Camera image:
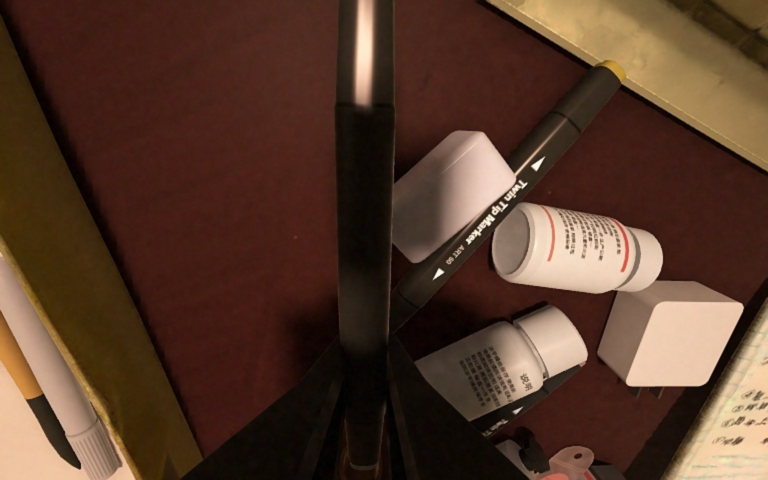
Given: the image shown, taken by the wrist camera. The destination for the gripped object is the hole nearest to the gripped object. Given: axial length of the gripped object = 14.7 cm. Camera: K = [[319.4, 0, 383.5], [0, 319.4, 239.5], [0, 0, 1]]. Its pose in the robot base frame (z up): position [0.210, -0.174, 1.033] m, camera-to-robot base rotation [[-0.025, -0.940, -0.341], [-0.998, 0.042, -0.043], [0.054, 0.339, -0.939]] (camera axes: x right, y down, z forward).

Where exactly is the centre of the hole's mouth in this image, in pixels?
(361, 463)
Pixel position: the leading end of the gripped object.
(364, 456)
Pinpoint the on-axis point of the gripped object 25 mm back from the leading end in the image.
(364, 406)
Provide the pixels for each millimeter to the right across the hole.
2.5
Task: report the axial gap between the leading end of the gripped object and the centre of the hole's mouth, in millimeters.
10.4
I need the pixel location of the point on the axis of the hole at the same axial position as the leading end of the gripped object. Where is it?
(363, 444)
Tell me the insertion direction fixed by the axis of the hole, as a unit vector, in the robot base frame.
[-0.99, 0.15, 0.00]
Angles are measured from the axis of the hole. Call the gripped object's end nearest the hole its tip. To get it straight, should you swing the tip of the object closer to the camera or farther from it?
closer
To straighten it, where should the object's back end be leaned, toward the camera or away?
It should be leaned away from the camera.
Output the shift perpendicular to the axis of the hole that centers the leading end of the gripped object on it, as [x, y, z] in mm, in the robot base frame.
[0.0, 0.2, -4.6]
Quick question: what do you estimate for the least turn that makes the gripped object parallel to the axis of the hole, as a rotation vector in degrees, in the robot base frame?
[0, 1, -6]
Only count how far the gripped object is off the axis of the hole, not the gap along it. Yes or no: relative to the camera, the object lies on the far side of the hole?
No
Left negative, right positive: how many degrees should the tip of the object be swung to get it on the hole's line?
-5°
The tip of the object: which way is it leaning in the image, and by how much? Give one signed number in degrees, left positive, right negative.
-5°
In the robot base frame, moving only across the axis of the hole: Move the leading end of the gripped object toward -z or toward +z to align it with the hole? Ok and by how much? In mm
4.6 mm -z
